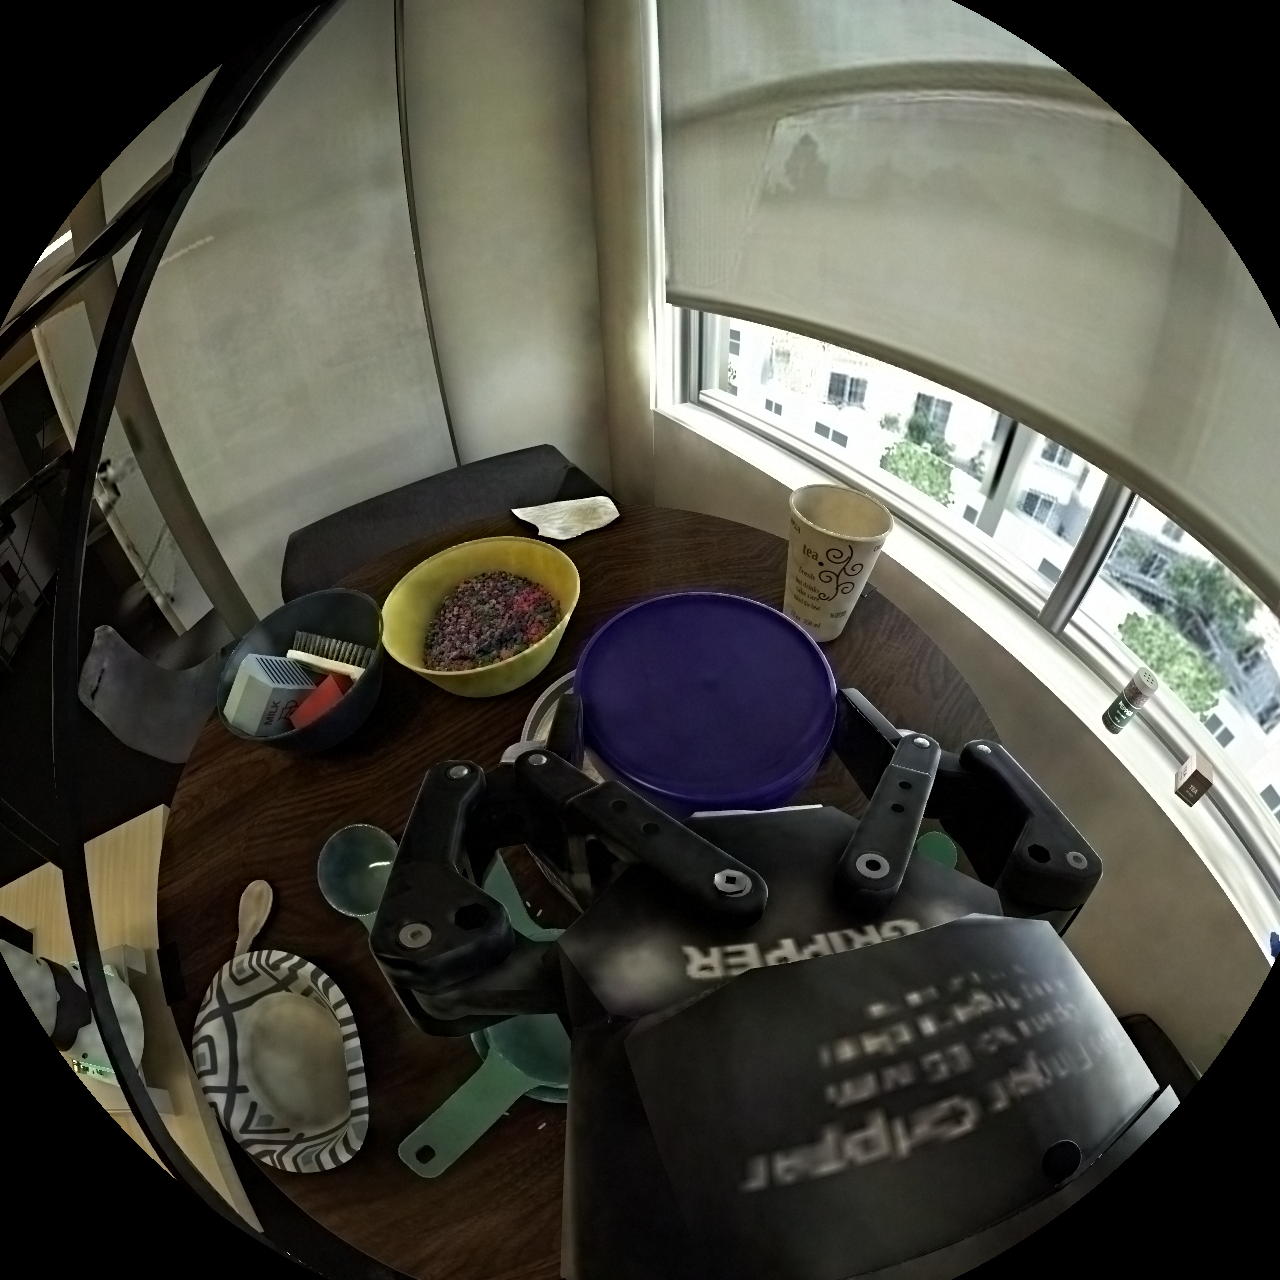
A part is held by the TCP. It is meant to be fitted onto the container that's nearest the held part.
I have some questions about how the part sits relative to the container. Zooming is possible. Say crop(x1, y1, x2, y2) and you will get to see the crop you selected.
crop(430, 410, 1010, 990)
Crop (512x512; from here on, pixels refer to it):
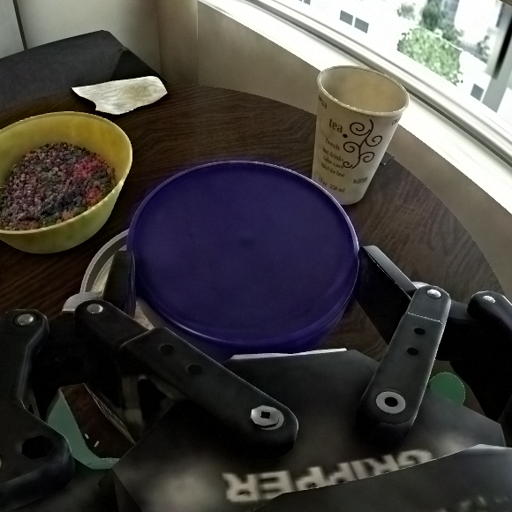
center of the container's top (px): (177, 289)
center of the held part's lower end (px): (243, 260)
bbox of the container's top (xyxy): [77, 216, 276, 383]
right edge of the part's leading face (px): (351, 262)
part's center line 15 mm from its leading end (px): (246, 238)
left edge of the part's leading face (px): (130, 256)
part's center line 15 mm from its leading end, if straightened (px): (246, 237)
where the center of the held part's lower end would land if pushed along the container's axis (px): (240, 281)
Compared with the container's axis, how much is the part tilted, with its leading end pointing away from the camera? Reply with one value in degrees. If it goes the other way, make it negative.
+1
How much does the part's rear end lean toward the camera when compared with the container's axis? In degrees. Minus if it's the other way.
+1
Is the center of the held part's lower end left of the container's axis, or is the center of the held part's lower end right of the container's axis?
right
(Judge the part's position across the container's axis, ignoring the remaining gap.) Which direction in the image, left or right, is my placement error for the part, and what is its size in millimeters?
Right, 28 mm
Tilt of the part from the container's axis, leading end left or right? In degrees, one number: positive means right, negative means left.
0
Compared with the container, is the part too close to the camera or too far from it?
Too far
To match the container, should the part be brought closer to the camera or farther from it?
Closer
